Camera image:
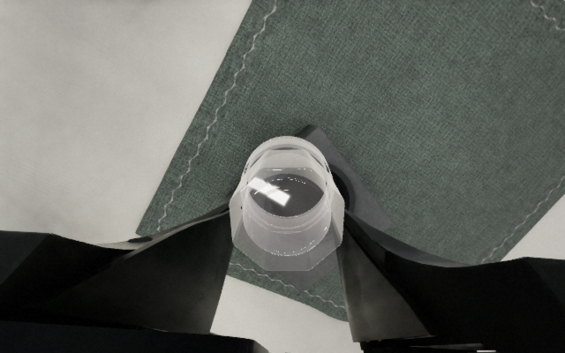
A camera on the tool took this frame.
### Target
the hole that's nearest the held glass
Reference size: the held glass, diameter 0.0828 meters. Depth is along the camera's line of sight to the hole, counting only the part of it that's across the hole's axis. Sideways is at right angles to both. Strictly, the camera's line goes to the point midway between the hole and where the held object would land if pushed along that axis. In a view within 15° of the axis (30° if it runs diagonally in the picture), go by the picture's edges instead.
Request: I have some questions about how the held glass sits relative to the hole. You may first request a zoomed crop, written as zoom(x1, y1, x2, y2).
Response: zoom(160, 50, 410, 300)
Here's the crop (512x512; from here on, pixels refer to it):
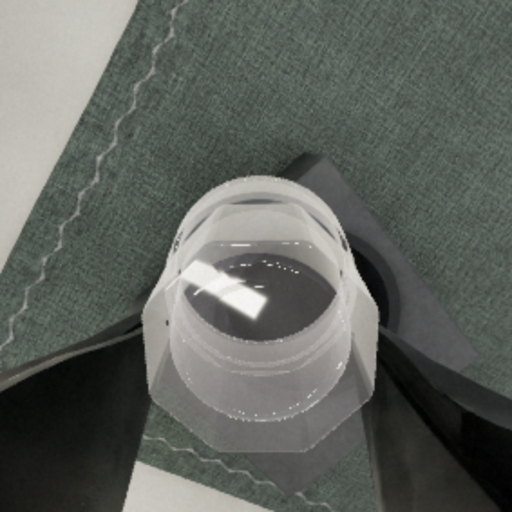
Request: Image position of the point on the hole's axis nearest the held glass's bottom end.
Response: (310, 322)
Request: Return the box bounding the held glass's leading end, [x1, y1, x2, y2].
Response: [173, 176, 347, 344]
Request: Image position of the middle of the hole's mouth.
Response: (308, 318)
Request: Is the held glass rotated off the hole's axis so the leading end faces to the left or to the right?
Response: right
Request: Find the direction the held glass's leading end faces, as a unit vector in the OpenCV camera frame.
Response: [0.02, -0.26, 0.97]
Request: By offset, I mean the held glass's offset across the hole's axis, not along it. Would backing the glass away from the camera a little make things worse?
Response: No
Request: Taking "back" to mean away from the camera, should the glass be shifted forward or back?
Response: back
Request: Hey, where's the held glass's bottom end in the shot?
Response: (260, 264)
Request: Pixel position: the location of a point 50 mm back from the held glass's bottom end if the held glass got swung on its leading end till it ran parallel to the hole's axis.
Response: (273, 303)
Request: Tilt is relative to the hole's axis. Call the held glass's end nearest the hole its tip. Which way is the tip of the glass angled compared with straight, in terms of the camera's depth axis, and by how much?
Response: Away from the camera, 3°
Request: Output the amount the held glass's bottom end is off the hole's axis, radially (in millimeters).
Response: 39.8 mm
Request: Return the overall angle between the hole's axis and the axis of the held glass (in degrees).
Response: 5°
